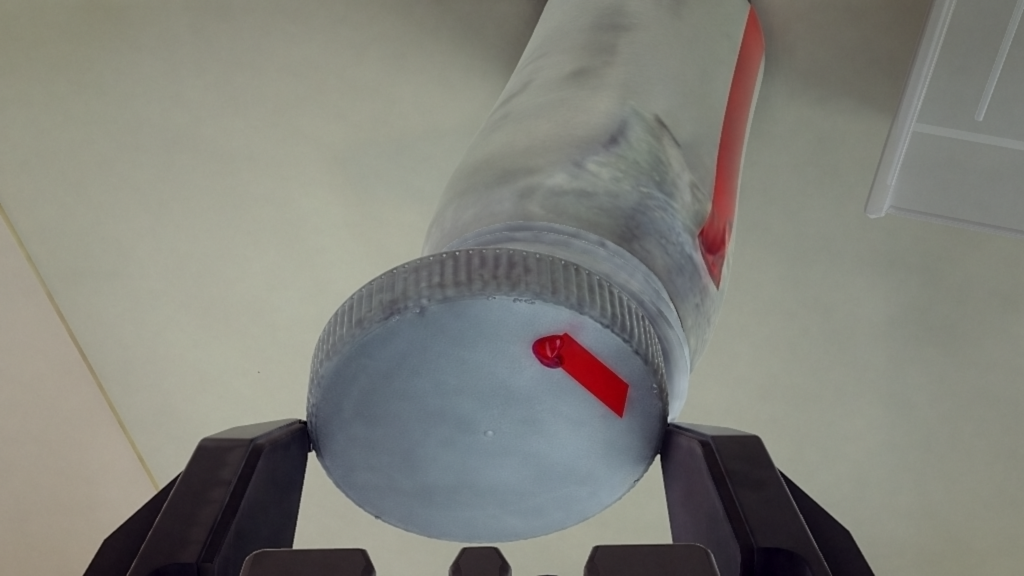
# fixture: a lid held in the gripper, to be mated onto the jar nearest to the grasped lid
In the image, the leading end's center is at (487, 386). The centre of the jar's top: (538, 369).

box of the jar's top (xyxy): [403, 252, 678, 468]
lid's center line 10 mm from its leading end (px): (489, 436)
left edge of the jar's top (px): (403, 318)
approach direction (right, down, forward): [0.25, -0.60, 0.76]
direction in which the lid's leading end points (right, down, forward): [-0.03, -0.62, 0.78]
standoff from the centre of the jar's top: 0.0108 m
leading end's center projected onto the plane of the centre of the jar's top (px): (506, 338)
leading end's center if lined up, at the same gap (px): (520, 417)

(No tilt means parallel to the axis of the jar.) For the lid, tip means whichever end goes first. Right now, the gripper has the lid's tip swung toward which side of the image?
Left

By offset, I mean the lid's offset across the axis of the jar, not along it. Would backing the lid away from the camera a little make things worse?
No

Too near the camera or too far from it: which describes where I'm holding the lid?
Too near the camera.

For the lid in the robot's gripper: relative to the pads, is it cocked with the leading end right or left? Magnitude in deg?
0.5° left
